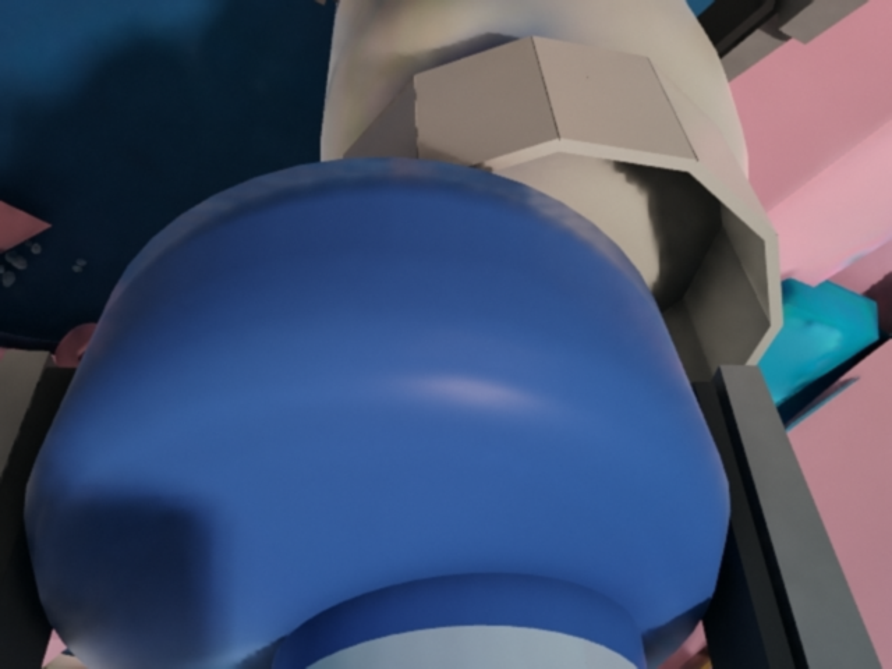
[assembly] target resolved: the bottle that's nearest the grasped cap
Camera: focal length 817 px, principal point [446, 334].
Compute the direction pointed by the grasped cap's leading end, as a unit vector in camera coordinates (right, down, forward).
[-0.05, -0.67, 0.74]
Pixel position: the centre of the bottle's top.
[551, 343]
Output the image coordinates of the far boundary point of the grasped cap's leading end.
[419, 557]
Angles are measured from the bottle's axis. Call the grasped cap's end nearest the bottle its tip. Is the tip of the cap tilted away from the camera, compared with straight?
Yes
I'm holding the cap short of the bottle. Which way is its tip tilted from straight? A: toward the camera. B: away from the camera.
B
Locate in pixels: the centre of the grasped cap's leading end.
[388, 403]
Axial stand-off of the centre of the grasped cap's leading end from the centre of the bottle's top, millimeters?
9.0 mm
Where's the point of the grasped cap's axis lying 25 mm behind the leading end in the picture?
[386, 616]
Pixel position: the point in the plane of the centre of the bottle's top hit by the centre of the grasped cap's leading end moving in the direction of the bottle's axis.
[388, 344]
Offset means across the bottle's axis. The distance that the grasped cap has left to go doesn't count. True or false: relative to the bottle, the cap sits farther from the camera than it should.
False
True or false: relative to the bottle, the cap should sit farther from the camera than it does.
True
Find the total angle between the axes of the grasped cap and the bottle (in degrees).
2 deg
